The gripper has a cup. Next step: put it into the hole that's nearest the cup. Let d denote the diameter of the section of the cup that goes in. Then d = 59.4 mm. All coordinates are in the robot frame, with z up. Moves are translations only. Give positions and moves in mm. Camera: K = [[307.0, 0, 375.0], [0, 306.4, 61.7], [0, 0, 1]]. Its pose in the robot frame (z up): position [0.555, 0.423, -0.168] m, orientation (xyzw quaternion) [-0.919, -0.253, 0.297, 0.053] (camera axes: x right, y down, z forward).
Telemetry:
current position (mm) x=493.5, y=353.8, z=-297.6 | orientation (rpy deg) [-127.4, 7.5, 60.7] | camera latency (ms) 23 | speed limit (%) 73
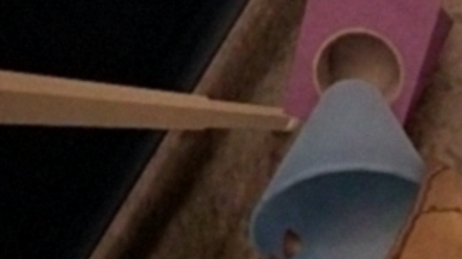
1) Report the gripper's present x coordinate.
493.5 mm

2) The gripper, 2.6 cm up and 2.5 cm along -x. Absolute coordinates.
x=468.5, y=353.8, z=-271.6
